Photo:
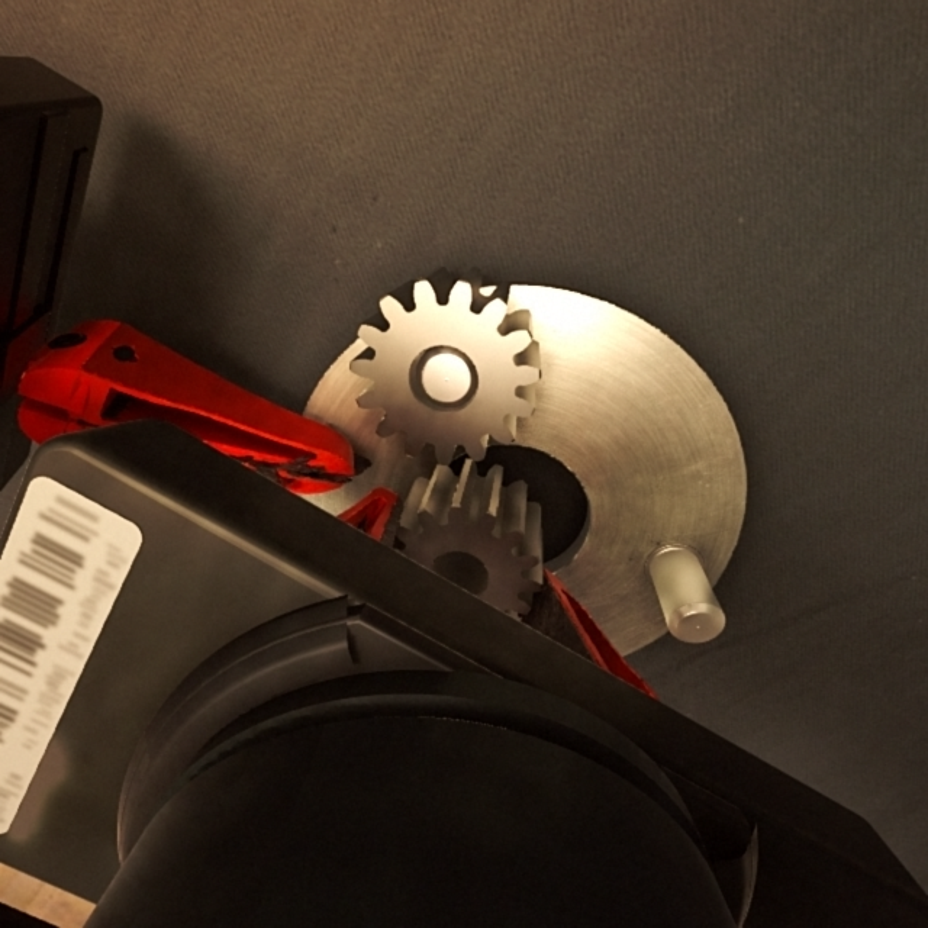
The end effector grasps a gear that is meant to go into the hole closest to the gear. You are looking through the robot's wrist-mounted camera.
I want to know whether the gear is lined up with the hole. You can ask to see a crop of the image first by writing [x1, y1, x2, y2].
[280, 390, 650, 760]
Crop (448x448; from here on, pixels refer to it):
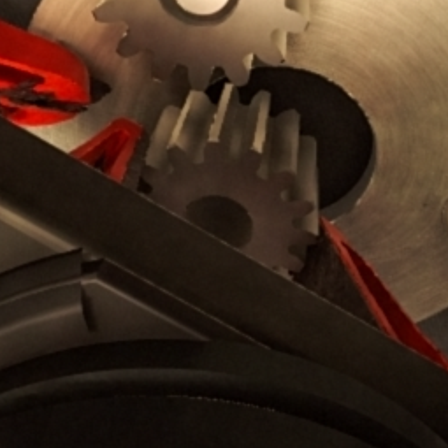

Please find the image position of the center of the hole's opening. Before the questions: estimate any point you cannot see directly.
[274, 156]

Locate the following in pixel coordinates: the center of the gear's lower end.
[232, 159]

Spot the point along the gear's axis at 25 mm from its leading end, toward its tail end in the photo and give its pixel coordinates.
[218, 223]

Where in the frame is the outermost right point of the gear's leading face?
[317, 172]

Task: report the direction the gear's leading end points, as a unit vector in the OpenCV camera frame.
[0.14, -0.44, 0.88]

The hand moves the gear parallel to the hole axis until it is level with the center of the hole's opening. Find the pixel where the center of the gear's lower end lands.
[234, 150]
